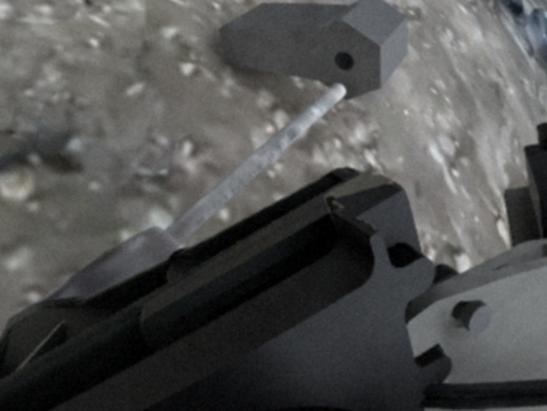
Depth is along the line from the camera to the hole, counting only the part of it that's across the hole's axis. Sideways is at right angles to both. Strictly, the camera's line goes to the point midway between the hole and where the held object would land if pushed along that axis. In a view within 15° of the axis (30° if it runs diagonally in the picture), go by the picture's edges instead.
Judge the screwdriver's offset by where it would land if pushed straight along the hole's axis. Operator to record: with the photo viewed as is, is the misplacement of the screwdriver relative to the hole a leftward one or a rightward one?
Rightward
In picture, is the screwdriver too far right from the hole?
Yes
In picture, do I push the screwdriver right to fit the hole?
No
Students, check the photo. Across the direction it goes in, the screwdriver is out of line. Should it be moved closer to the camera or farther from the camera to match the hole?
Closer
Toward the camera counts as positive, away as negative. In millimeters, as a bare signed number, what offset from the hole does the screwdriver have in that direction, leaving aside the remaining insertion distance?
-9.9
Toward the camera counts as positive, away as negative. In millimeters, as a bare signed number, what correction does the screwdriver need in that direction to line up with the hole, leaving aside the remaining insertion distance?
9.9
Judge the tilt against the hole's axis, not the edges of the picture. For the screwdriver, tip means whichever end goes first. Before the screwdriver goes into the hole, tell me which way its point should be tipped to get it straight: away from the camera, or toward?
Away
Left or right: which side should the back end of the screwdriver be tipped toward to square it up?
Right
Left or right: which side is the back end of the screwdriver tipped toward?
Left
